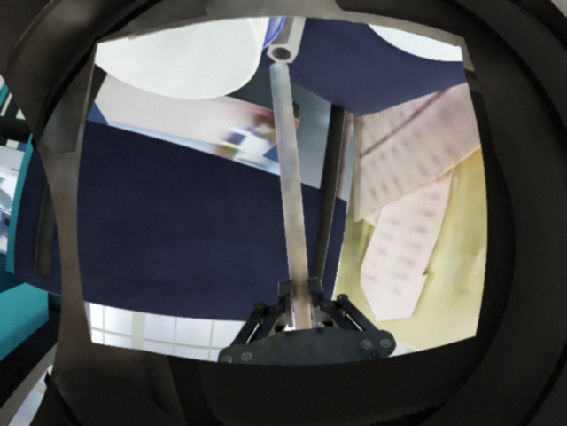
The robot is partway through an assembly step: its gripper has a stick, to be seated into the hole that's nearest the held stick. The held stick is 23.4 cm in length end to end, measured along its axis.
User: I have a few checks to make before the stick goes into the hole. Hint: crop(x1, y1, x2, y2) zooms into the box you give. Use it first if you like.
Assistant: crop(230, 30, 330, 130)
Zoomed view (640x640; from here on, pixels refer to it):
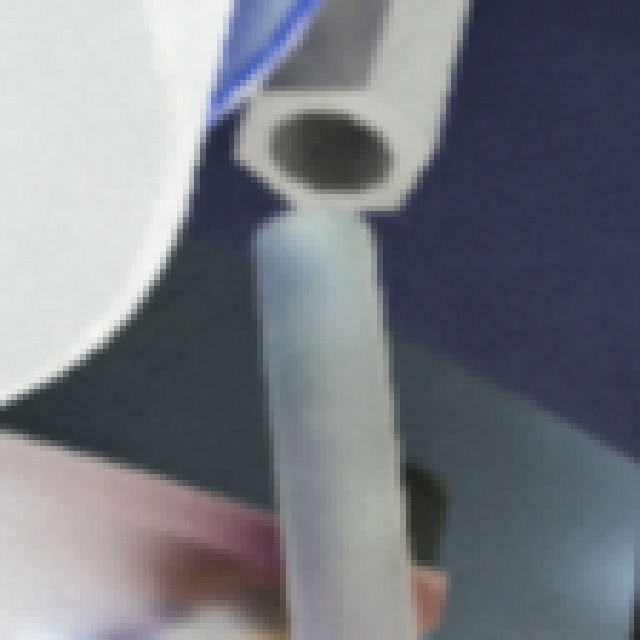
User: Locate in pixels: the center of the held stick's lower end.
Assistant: (312, 233)
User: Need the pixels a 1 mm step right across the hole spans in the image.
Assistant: 8.7
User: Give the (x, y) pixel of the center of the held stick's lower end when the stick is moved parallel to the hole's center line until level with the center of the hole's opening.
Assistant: (333, 156)
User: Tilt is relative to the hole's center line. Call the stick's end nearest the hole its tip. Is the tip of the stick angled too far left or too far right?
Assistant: Too far left
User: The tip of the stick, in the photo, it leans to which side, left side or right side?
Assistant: left
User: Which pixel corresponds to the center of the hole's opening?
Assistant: (331, 153)
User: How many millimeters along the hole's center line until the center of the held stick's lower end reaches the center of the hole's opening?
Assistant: 13 mm
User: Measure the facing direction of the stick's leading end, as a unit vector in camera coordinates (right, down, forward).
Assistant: [-0.09, -0.99, -0.11]
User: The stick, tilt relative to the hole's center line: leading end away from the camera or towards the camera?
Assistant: Towards
